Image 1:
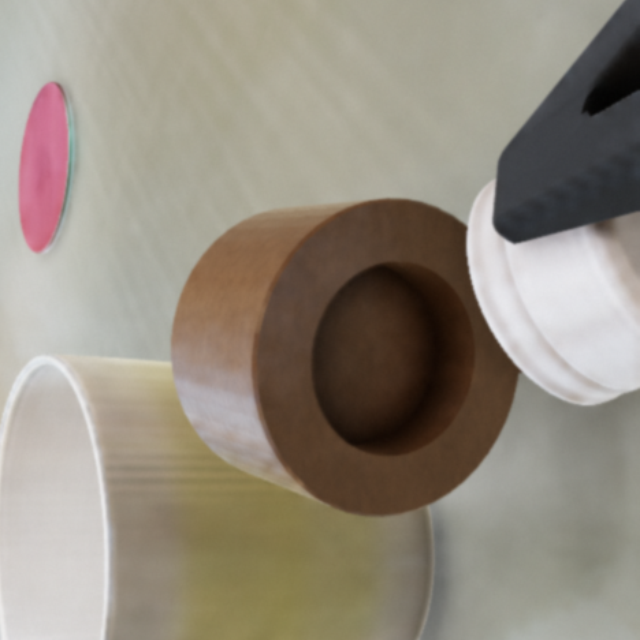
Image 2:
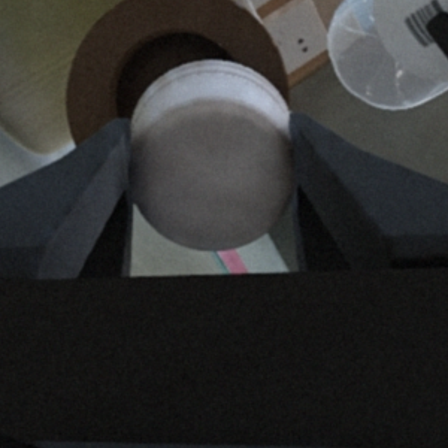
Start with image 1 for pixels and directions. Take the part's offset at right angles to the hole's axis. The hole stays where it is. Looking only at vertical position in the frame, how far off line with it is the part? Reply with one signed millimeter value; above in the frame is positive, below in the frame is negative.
+12.4 mm
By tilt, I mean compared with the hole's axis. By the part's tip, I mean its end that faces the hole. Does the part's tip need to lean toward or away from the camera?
It needs to lean away from the camera.
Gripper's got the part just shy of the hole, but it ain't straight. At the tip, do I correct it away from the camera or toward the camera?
Away
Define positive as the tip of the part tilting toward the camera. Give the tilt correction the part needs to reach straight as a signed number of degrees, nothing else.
-9
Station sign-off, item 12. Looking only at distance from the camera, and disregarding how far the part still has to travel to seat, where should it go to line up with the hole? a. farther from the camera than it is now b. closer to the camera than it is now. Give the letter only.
a
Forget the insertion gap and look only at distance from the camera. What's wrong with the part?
Too close to the camera.
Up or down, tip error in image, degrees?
Down 22°
